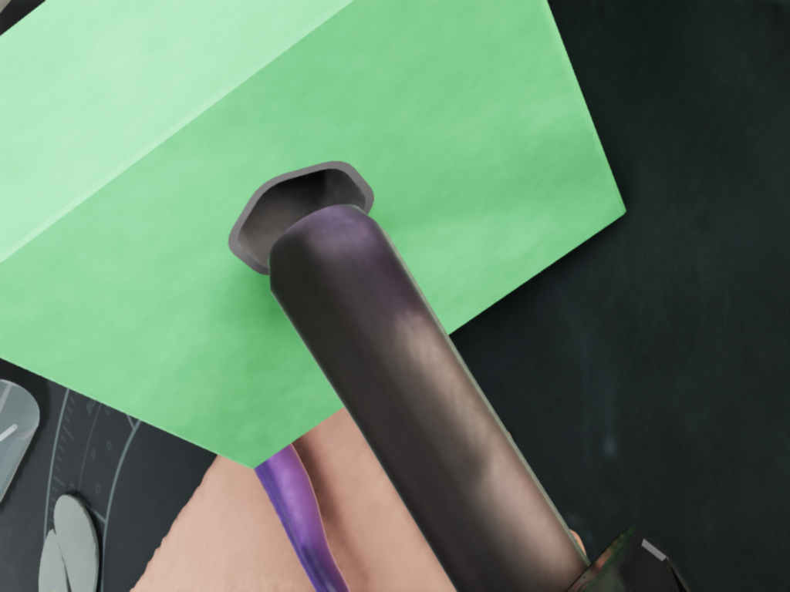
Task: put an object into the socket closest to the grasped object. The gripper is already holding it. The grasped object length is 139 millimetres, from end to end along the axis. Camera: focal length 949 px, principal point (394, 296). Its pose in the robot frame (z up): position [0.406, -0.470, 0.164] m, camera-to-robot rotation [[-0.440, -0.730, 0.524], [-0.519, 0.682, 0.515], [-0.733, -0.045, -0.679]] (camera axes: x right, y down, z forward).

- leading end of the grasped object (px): (312, 232)
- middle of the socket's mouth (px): (303, 220)
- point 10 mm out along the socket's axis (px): (329, 267)
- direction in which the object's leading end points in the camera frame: [-0.50, -0.78, 0.38]
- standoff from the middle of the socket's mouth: 4.7 mm
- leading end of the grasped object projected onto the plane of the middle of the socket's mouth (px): (299, 211)

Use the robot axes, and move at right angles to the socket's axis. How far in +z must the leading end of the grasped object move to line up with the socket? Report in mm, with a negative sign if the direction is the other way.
-1.7

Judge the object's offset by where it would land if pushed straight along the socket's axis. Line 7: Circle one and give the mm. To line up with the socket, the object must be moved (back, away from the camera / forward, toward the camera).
Back, away from the camera, 2.4 mm

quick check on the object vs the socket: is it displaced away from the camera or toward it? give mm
toward the camera, 2.4 mm

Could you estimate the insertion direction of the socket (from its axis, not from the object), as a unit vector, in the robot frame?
[1.00, 0.00, 0.00]

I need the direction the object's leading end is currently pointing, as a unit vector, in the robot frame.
[0.99, -0.08, 0.15]

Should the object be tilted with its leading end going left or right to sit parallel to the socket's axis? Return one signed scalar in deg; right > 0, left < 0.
1.9

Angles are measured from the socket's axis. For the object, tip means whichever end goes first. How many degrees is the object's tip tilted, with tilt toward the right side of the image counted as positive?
-1.9°

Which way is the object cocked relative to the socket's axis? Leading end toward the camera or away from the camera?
toward

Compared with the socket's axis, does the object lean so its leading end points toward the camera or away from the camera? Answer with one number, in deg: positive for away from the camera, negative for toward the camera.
-9.3
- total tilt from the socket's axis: 9.5°
